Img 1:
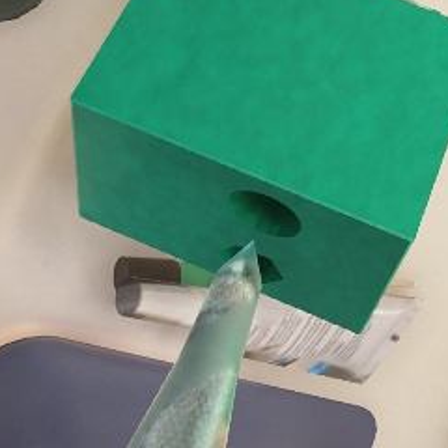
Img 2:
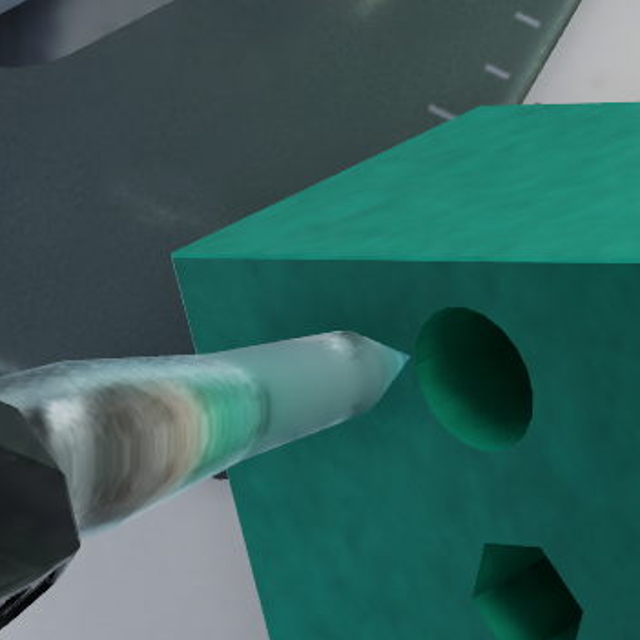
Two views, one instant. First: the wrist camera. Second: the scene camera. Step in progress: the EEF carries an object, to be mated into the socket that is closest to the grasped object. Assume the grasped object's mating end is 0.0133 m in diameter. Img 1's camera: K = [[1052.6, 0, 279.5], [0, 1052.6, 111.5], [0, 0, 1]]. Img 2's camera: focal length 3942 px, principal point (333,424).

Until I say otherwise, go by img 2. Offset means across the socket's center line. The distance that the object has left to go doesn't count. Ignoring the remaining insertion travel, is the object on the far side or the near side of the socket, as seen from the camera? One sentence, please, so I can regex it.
It is on the near side.
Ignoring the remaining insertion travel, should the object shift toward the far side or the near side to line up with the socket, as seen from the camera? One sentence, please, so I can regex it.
It should shift toward the far side.
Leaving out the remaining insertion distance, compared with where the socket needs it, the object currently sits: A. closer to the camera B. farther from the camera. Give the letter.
A
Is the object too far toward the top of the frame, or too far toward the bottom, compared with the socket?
Too far toward the top
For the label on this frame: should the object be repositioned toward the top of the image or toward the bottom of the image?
Bottom
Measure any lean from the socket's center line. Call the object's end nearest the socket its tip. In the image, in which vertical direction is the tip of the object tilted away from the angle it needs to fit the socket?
Down
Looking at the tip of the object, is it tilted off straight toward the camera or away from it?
Away
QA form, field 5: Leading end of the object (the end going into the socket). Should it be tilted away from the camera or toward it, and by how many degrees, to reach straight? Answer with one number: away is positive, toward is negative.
-8°
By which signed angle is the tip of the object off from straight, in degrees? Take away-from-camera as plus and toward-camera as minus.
+8°
